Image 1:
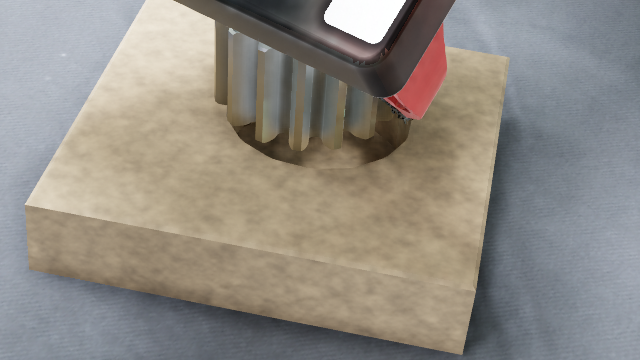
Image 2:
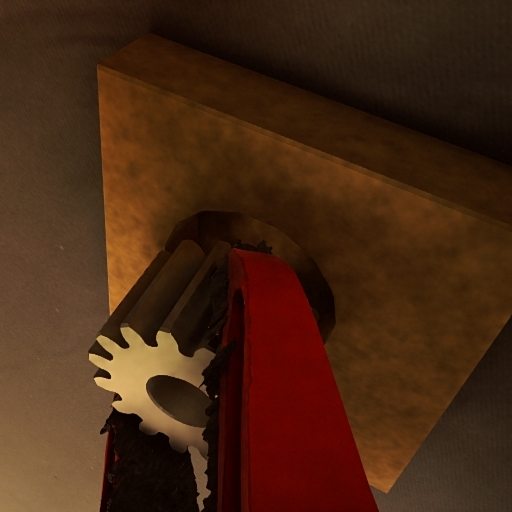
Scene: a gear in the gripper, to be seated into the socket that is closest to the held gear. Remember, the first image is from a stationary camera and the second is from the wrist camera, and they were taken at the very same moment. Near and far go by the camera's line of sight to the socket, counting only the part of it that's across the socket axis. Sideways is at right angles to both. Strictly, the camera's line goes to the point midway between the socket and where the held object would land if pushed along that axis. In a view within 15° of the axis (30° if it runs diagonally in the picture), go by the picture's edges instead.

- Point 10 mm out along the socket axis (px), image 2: (225, 320)
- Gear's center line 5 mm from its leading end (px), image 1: (307, 74)
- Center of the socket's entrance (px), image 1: (319, 111)
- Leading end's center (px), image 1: (306, 91)
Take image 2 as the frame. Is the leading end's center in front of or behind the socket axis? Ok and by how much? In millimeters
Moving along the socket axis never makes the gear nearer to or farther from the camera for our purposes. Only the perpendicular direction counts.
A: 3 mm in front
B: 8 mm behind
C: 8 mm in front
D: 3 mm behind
D
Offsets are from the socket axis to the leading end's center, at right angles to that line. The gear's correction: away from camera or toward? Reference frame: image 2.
Toward the camera.
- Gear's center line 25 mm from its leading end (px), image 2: (182, 401)
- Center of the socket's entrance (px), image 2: (245, 290)
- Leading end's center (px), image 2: (232, 312)
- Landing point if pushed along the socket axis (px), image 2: (241, 299)
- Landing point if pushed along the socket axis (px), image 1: (304, 107)
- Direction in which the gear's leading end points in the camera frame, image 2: [0.36, -0.63, 0.69]
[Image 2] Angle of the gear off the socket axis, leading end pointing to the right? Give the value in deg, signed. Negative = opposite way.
-4
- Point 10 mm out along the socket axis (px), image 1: (322, 75)
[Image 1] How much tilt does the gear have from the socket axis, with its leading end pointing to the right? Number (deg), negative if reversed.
+1
